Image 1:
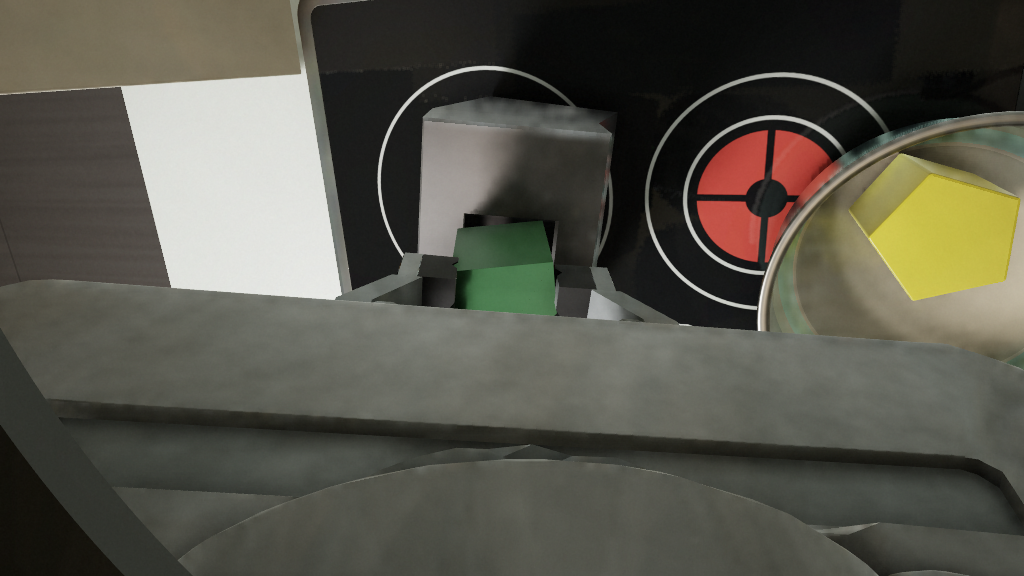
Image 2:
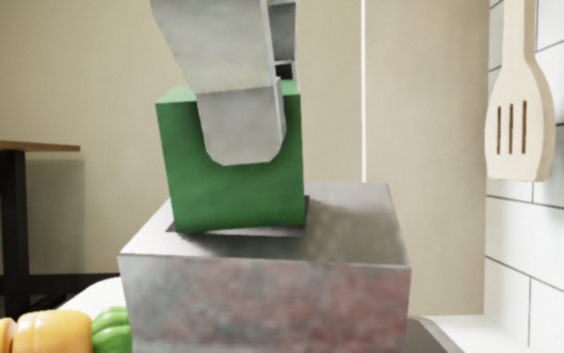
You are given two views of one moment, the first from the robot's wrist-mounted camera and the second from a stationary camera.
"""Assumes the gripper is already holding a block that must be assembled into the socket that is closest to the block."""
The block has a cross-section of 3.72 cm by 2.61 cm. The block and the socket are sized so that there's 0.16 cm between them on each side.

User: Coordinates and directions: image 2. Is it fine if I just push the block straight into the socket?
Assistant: No. Twist the block 10° clockwise, as seen from its rear end. Then guide it straight in.
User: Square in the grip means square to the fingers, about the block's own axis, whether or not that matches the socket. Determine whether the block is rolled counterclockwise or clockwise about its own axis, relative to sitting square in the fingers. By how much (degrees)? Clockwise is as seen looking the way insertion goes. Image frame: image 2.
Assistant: 10° counterclockwise
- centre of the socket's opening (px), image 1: (505, 278)
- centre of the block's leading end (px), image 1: (505, 280)
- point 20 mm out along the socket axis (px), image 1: (506, 302)
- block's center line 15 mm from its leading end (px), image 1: (506, 299)
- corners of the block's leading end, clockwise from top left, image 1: (457, 228), (542, 220), (550, 329), (471, 336)
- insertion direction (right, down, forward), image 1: [-0.01, -0.35, 0.94]
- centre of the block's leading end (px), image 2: (242, 208)
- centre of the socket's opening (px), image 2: (243, 212)
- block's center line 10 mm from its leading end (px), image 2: (239, 179)
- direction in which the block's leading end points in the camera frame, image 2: [0.05, 0.93, 0.37]
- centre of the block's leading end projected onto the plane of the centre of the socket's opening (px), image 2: (242, 212)
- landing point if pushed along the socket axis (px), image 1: (505, 279)
